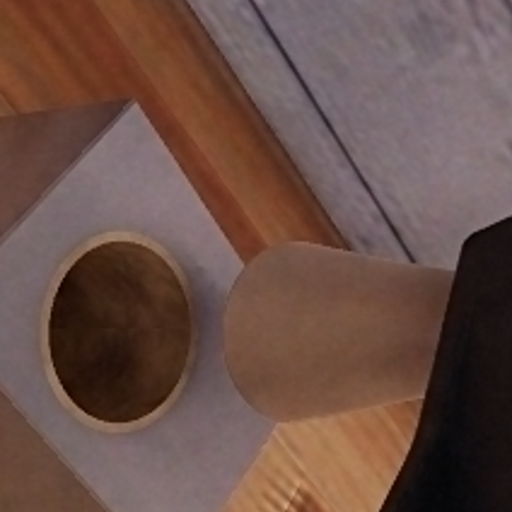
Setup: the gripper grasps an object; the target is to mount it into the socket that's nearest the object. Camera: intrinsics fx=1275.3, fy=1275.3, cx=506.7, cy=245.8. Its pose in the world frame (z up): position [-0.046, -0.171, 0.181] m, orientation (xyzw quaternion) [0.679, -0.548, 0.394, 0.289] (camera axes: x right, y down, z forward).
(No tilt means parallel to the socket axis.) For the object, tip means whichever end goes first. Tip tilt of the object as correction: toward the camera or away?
As correction, the tip should be tilted 10° toward the camera.
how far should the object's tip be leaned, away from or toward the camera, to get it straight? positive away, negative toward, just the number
-10°
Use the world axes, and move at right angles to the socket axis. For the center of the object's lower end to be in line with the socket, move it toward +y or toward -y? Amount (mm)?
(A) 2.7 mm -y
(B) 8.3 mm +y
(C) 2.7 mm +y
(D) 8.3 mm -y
B
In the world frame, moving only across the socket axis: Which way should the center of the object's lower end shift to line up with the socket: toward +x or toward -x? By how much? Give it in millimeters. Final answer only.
-x, 1.3 mm
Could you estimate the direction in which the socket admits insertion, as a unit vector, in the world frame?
[0.00, 0.00, -1.00]
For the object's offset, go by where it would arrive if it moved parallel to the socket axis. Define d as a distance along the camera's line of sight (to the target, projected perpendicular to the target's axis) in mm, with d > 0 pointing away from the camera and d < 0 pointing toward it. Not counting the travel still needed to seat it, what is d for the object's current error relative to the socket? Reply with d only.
8.4
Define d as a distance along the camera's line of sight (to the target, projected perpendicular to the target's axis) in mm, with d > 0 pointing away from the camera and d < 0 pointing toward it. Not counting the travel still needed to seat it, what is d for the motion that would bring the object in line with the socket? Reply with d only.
-8.4
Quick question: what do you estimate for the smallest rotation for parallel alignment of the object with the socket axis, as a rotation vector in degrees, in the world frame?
[10, 2, 0]
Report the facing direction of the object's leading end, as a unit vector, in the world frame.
[0.03, -0.17, -0.98]
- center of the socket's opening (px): (123, 331)
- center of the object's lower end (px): (294, 332)
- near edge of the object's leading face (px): (218, 332)
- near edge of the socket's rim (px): (48, 331)
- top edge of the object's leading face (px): (294, 241)
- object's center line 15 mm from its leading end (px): (370, 331)
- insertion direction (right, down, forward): [-0.85, 0.04, 0.52]
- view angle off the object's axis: 39°
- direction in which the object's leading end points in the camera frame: [-0.75, 0.05, 0.66]
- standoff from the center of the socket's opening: 23.2 mm
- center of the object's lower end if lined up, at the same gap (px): (250, 330)
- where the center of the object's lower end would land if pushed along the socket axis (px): (170, 333)
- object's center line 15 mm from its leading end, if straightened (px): (385, 331)
